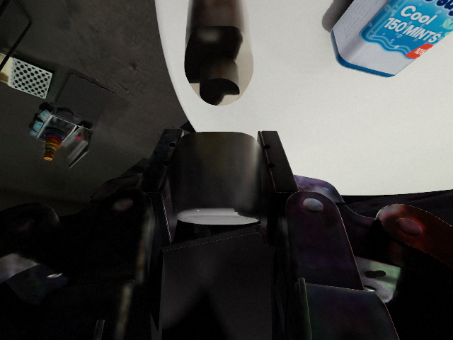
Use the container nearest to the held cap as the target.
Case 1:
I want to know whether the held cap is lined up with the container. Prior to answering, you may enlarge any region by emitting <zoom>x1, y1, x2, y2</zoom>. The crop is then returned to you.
<zoom>90, 10, 310, 230</zoom>
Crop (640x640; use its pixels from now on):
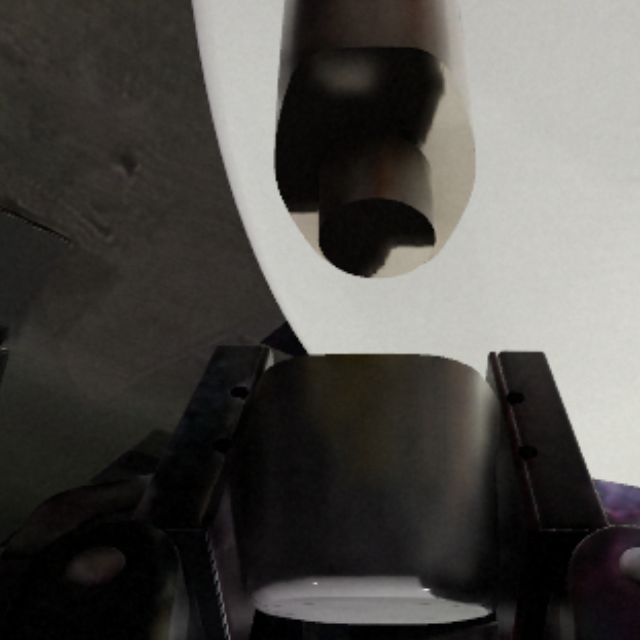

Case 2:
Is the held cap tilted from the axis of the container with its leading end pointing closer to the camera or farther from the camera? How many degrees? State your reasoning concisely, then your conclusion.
Leading end at [378, 428]
20 mm back along its center line: [377, 586]
If it were straight, that would be at [379, 582]
The difference has a component of 4.4 px farther from the camera
At about 1.91 px/mm, that's 4.4 / 1.91 = 2.3 mm
Its tail end leans asin(2.3 / 20) = 7° that way, so its leading end points closer to the camera
So: 7° closer

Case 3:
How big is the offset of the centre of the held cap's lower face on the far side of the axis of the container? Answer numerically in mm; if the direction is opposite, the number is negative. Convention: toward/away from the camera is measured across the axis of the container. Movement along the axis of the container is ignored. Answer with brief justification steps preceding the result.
Leading end at [378, 428], container at [378, 241]
Gap along the axis ≈ 34.2 mm
Pushed straight on, it lands at [375, 218]
Its miss has a component of 23.1 px closer to the camera
Scale that way ≈ 4.61 px/mm
Offset = 23.1 / 4.61 = 5.0 mm
So: -5.0
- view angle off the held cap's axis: 71°
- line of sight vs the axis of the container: 50°
